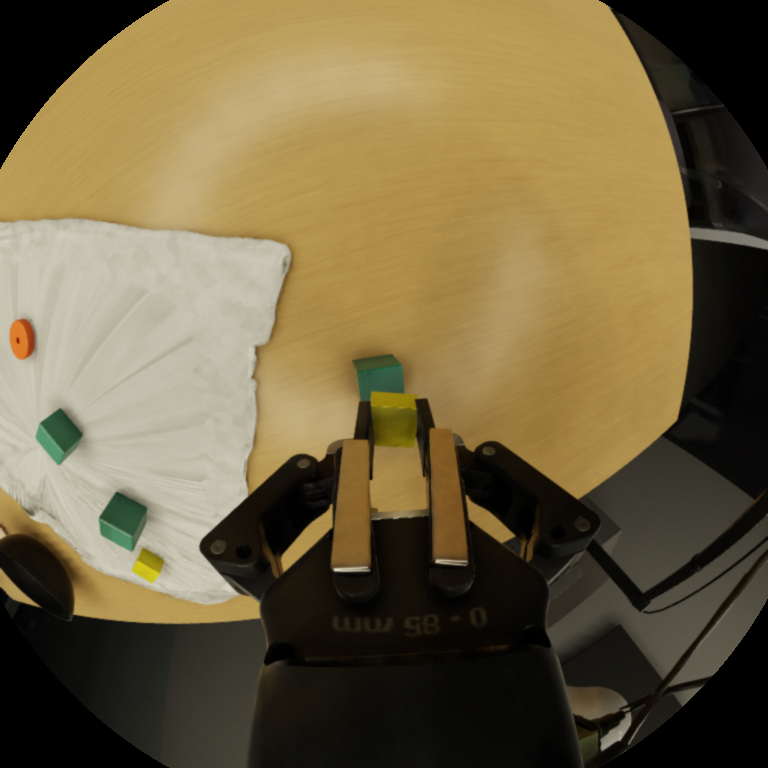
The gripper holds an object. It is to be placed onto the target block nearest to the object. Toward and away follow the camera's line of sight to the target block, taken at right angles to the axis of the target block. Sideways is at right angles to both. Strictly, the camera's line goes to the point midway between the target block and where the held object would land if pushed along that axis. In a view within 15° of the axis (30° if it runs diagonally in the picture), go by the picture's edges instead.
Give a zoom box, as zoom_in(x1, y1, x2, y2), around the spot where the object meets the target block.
zoom_in(300, 340, 430, 470)
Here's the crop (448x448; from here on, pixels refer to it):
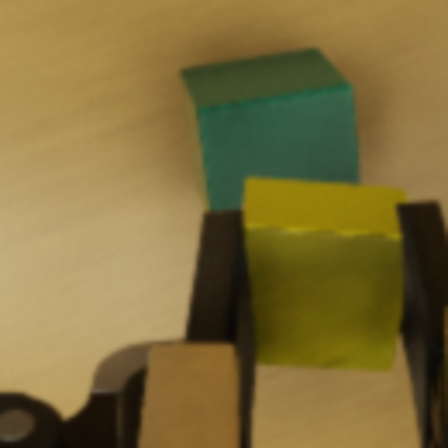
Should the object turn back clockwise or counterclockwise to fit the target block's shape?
counterclockwise
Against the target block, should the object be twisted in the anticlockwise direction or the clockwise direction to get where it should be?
anticlockwise
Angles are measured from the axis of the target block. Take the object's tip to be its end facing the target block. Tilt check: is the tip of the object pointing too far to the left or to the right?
right
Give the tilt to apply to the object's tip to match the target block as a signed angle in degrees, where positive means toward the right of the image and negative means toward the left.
-13°
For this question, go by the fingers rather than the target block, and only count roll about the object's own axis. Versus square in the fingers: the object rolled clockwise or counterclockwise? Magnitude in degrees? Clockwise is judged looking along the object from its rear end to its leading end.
clockwise, 10°
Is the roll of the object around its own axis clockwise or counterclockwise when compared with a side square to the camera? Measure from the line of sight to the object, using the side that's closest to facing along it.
clockwise
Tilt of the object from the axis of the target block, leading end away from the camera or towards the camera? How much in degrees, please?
towards, 2°
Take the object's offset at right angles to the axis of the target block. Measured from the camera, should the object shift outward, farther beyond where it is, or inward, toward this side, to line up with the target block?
Inward
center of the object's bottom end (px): (317, 250)
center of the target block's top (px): (283, 166)
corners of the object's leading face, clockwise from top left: (245, 175), (406, 186), (382, 317), (233, 308)
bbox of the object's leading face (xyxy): [233, 175, 406, 317]
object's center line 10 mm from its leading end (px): (320, 285)
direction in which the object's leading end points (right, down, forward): [-0.03, -0.47, 0.88]
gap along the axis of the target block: 27 mm
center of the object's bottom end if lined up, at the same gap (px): (317, 225)
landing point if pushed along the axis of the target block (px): (283, 188)
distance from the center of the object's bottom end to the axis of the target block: 4 mm
